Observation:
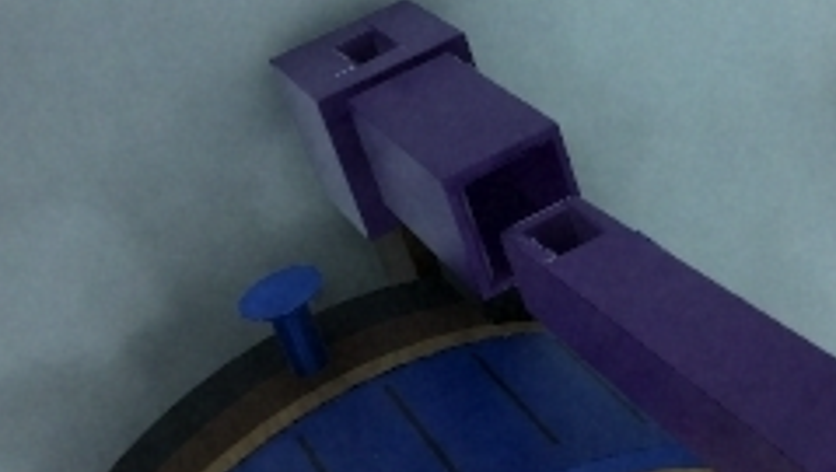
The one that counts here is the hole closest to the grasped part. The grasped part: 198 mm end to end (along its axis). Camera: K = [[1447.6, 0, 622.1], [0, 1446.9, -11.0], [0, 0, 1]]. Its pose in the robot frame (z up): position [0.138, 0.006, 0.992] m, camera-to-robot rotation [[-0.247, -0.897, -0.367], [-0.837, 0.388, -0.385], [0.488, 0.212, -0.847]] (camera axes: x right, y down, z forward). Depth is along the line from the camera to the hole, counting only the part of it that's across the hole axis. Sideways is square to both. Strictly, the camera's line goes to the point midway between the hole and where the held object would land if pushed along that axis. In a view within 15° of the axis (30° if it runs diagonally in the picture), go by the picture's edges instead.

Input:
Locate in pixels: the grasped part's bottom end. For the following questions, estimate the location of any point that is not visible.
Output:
(539, 243)
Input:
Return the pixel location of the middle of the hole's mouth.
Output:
(521, 211)
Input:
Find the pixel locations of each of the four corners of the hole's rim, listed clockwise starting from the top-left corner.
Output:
(458, 185), (551, 139), (581, 236), (492, 284)
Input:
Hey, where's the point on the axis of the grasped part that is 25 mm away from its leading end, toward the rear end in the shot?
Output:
(598, 286)
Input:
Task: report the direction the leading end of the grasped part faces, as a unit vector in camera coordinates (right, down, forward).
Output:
[-0.44, -0.13, 0.89]
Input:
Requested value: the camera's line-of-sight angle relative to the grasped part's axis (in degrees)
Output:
29 deg
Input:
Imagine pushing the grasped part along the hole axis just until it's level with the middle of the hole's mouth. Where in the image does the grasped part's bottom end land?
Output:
(514, 222)
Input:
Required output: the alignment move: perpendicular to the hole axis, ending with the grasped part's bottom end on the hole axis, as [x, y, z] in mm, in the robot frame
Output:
[1.2, -2.0, 0.0]
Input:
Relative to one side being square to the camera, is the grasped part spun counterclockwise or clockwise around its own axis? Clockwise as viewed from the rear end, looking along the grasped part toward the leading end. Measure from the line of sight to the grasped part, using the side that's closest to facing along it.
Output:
Clockwise
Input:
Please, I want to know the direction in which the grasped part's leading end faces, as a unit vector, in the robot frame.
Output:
[-0.10, -0.03, -0.99]
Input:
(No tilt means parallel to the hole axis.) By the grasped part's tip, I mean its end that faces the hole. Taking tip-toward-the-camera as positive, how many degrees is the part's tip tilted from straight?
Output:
-6 degrees
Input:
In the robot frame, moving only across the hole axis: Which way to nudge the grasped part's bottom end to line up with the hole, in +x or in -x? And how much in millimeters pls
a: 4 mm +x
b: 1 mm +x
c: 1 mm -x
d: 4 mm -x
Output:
b
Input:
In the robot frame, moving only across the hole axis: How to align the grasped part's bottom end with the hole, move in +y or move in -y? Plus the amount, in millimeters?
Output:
-y, 2 mm
